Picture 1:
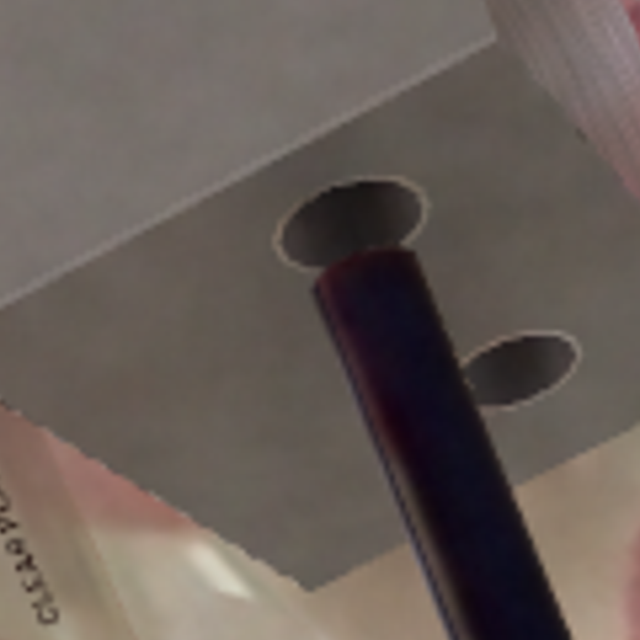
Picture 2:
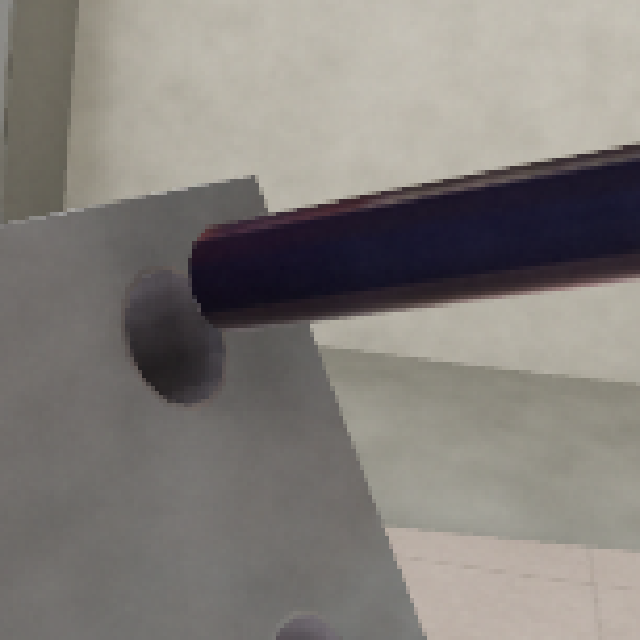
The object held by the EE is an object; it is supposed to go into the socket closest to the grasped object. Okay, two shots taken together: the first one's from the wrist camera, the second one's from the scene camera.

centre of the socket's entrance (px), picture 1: (352, 225)
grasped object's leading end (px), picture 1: (362, 270)
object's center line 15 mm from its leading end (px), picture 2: (389, 251)
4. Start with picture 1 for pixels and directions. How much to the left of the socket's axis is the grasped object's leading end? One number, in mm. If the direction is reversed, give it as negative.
0
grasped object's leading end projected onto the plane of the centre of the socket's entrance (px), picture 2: (167, 299)
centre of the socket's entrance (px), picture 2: (177, 337)
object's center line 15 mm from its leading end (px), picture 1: (435, 452)
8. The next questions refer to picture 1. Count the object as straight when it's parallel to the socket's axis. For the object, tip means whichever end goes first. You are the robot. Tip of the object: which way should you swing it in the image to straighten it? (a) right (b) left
a
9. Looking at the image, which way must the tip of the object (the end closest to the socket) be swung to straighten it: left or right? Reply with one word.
right
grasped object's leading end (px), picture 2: (220, 279)
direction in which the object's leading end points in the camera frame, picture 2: [-0.86, 0.11, 0.50]
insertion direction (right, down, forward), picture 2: [-0.83, 0.26, 0.49]
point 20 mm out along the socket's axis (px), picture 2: (384, 265)
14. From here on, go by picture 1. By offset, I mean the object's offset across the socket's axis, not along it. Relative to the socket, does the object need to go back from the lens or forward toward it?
Back from the lens, 3 mm.
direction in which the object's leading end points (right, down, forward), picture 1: [-0.38, -0.90, 0.18]
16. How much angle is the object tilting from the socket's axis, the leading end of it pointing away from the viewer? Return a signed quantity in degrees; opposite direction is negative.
-8.7
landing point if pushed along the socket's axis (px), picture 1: (338, 205)
